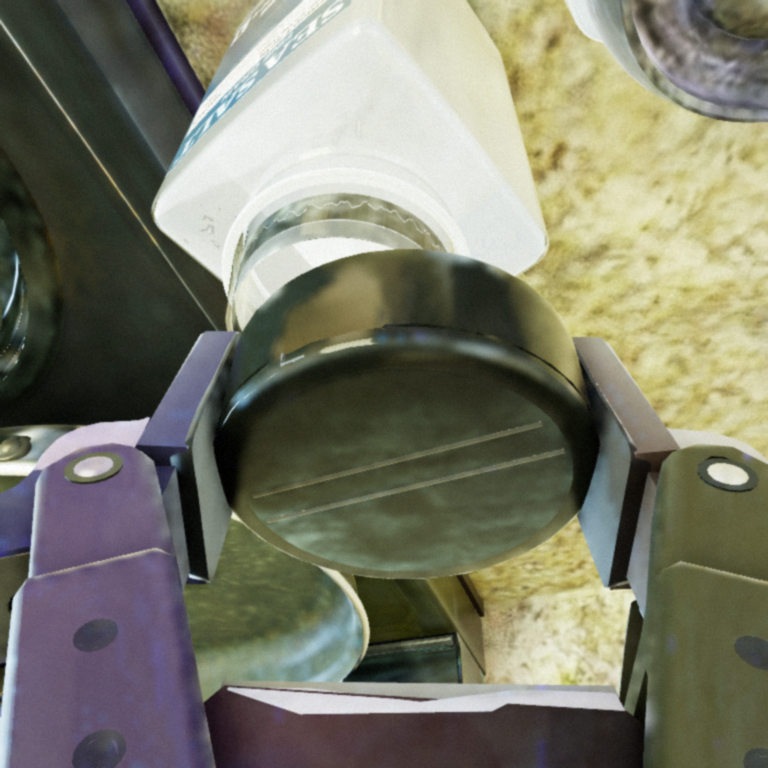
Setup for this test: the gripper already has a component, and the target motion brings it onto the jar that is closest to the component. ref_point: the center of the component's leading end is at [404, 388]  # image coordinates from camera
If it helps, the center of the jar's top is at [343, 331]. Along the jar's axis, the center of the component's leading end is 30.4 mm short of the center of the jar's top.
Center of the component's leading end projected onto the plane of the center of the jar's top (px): [404, 275]
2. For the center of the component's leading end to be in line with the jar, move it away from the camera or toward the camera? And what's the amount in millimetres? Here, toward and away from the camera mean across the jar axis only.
Away, 15 mm
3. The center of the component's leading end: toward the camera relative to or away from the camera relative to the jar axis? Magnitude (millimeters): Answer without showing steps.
Toward, 15 mm
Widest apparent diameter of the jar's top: 237 px
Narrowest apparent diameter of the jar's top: 179 px
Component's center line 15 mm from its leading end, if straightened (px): [404, 461]
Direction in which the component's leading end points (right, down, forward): [0.01, -0.71, 0.70]
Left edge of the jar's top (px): [224, 325]
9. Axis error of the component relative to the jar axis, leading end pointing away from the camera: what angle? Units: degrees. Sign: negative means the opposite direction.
0.0
